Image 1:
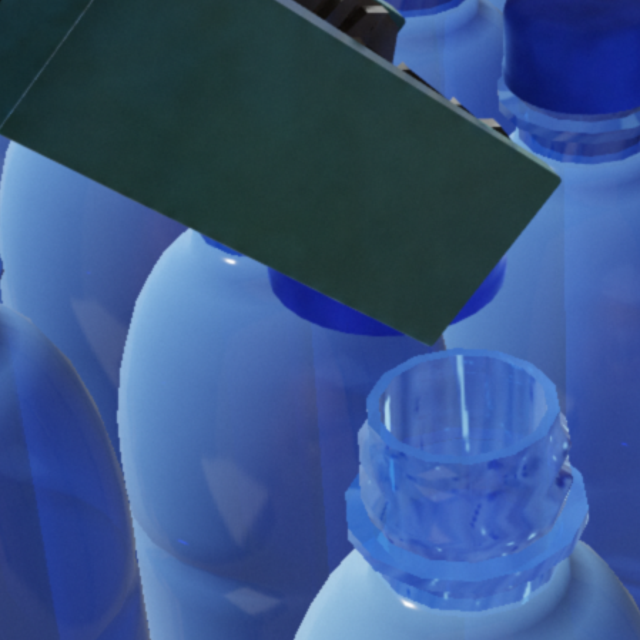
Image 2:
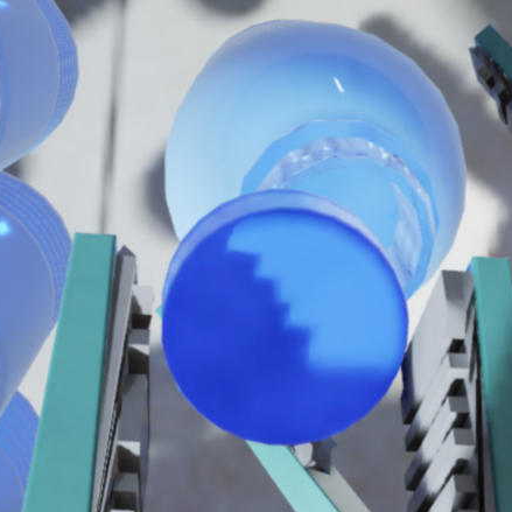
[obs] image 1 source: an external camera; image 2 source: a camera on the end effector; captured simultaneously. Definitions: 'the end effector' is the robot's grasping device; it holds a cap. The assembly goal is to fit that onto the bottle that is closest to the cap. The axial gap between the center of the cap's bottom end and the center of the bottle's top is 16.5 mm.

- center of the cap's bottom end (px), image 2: [281, 304]
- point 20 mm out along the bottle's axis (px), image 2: [363, 276]
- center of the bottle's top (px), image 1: [463, 403]
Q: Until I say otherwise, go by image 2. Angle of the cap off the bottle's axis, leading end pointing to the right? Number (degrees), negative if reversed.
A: -1
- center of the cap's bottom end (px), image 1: [387, 267]
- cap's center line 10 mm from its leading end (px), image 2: [286, 325]
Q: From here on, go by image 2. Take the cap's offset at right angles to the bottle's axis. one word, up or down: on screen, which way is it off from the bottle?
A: down
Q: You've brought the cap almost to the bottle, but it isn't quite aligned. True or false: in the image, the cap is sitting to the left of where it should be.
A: True
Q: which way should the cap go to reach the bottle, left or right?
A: right
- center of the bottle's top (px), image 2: [347, 243]
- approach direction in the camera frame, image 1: [0.00, 0.81, 0.58]
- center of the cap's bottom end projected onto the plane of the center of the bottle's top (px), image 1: [394, 376]
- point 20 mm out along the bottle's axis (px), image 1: [458, 269]
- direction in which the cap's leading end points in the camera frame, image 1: [-0.02, 0.81, 0.59]
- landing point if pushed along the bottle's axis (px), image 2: [276, 274]
